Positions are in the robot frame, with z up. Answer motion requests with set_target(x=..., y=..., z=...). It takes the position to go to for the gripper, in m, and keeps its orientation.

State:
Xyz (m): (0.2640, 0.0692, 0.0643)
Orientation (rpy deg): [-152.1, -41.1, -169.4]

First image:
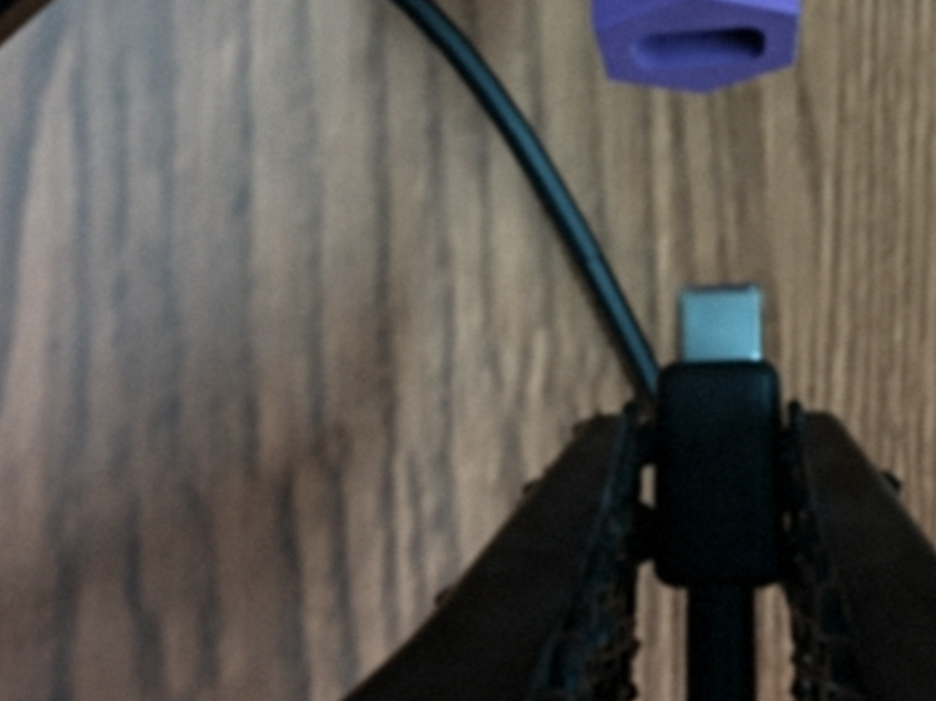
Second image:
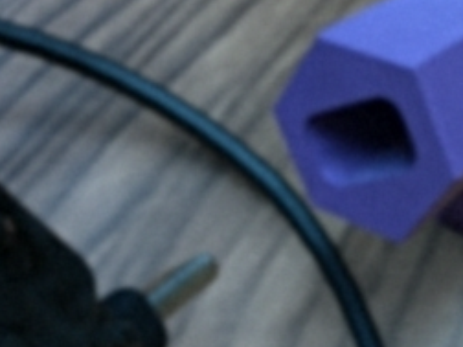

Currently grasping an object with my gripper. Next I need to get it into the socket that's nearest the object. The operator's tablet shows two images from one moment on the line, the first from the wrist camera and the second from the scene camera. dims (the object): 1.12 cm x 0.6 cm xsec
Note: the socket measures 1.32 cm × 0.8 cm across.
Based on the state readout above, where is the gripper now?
(0.2640, 0.0692, 0.0643)
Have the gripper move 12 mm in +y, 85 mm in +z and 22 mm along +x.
set_target(x=0.2860, y=0.0812, z=0.1493)
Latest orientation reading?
[-152.1, -41.1, -169.4]
